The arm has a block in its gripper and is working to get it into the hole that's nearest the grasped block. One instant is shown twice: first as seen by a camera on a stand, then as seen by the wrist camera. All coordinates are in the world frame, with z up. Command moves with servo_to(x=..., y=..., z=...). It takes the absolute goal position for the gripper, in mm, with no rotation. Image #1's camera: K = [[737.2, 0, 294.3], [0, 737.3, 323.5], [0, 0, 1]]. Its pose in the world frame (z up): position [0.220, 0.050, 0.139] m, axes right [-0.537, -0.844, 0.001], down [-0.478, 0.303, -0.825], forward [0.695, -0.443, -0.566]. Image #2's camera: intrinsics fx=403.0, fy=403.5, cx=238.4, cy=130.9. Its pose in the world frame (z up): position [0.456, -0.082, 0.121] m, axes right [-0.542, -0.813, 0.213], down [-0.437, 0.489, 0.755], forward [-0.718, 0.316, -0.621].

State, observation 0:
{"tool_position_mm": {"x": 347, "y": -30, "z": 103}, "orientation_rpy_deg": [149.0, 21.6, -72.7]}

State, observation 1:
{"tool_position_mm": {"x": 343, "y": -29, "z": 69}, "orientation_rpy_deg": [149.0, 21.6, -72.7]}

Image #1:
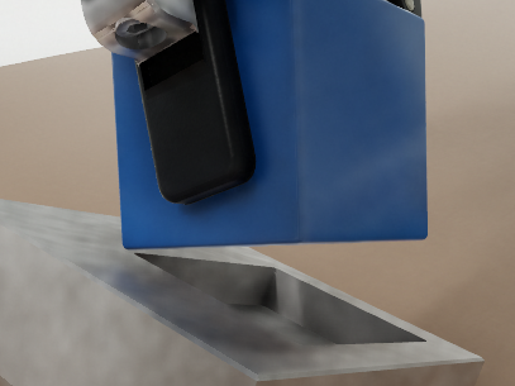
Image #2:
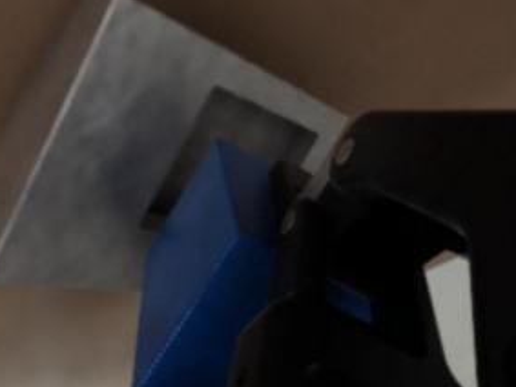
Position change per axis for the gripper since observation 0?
{"x": -4, "y": 1, "z": -34}
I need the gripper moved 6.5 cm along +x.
servo_to(x=408, y=-29, z=69)
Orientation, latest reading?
[149.0, 21.6, -72.7]
